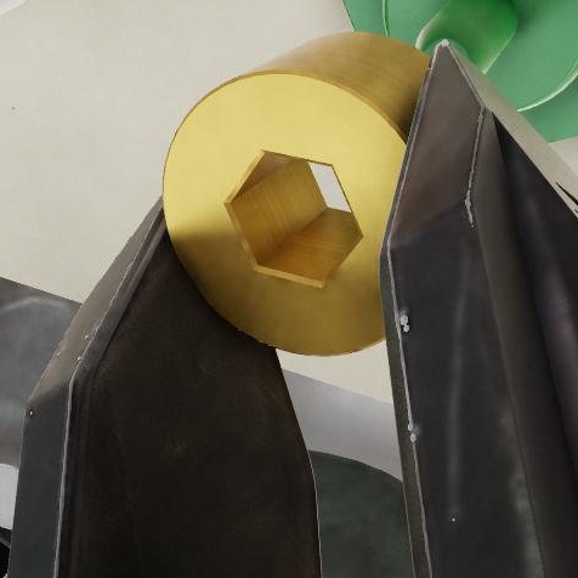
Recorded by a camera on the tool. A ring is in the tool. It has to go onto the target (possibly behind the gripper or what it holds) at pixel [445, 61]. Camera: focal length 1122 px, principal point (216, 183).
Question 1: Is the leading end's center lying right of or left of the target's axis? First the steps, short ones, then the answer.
Leading end at (362, 162), target at (445, 61)
Gap along the axis ≈ 26.0 mm
Pushed straight on, it lands at (437, 72)
Its miss has a component of 6.5 px left
Scale that way ≈ 8.52 px/mm
Offset = 6.5 / 8.52 = 0.8 mm
=> Left
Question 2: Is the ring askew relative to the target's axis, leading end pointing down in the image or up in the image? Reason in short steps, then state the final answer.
Leading end at (362, 162)
10 mm back along its center line: (323, 193)
If it were straight, that would be at (325, 206)
The difference has a component of 11.3 px up in the image
At about 9.68 px/mm, that's 11.3 / 9.68 = 1.2 mm
Its tail end leans asin(1.2 / 10) = 7° that way, so its leading end points down in the image
=> Down
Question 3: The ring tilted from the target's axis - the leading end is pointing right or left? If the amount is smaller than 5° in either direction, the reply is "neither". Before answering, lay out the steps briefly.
Leading end at (362, 162)
10 mm back along its center line: (323, 193)
If it were straight, that would be at (325, 206)
The difference has a component of 3.1 px left
At about 10.54 px/mm, that's 3.1 / 10.54 = 0.3 mm
Its tail end leans asin(0.3 / 10) = 2° that way, so its leading end points right
=> neither
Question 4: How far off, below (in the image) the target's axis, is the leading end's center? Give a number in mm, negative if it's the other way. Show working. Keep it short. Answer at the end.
Leading end at (362, 162), target at (445, 61)
Gap along the axis ≈ 26.0 mm
Pushed straight on, it lands at (437, 72)
Its miss has a component of 12.4 px down in the image
Scale that way ≈ 8.08 px/mm
Offset = 12.4 / 8.08 = 1.5 mm
=> 1.5
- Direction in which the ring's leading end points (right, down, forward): [0.46, -0.30, 0.83]
